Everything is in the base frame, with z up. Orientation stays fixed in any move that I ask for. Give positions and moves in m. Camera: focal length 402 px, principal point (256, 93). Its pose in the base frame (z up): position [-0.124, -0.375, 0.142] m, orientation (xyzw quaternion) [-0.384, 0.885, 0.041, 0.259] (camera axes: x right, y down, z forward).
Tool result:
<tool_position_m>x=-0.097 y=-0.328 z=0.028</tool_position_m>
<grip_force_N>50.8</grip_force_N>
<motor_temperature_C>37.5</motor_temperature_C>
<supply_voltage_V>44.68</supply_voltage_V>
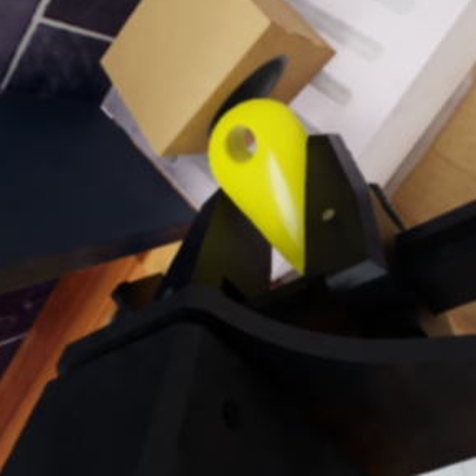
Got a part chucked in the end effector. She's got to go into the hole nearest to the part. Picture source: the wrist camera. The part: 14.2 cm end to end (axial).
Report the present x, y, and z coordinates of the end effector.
x=-0.097 y=-0.328 z=0.028

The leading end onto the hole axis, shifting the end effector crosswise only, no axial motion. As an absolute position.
x=-0.097 y=-0.331 z=0.019

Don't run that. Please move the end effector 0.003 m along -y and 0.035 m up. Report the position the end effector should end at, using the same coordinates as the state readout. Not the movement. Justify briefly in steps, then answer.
Now at x=-0.097 y=-0.328 z=0.028
Move by x=0.000 y=-0.003 z=0.035
x: -0.097 + 0.000 = -0.097
y: -0.328 - 0.003 = -0.331
z: 0.028 + 0.035 = 0.063
Answer: x=-0.097 y=-0.331 z=0.063
